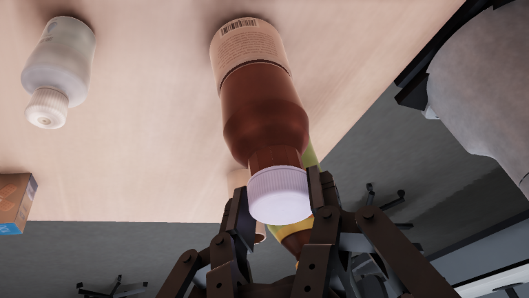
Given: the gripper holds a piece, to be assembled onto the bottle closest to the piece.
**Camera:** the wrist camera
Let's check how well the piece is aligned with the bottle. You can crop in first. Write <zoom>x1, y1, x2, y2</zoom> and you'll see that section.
<zoom>240, 120, 340, 220</zoom>
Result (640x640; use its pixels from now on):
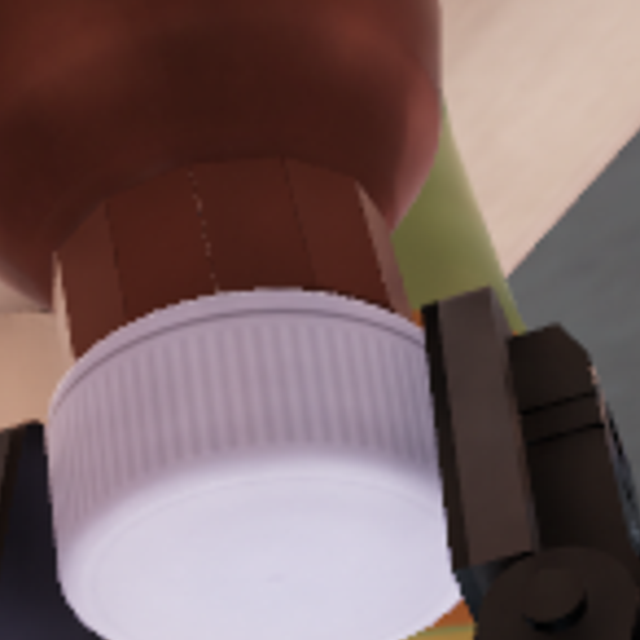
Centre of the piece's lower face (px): (253, 410)
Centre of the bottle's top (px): (246, 388)
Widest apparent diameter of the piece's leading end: 414 px
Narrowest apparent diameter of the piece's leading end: 235 px
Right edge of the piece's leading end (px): (460, 381)
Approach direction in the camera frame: [-0.16, -0.79, 0.59]
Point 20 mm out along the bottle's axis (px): (286, 570)
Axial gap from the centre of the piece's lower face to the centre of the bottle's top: 2.5 mm
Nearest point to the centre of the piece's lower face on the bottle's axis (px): (251, 409)
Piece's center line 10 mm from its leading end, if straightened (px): (273, 499)
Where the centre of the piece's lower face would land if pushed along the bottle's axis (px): (248, 389)

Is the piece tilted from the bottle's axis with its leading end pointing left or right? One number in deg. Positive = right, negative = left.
6

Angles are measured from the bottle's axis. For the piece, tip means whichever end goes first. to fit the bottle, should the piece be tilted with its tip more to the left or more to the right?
left

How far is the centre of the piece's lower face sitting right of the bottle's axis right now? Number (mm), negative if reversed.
0.2

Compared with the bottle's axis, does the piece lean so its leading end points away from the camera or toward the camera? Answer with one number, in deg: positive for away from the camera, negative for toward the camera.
5

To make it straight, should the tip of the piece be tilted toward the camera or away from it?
The tip should be tilted 5° toward the camera.

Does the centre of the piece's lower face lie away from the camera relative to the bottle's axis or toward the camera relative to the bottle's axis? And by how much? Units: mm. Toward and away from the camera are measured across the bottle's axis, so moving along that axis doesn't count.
0.2 mm away
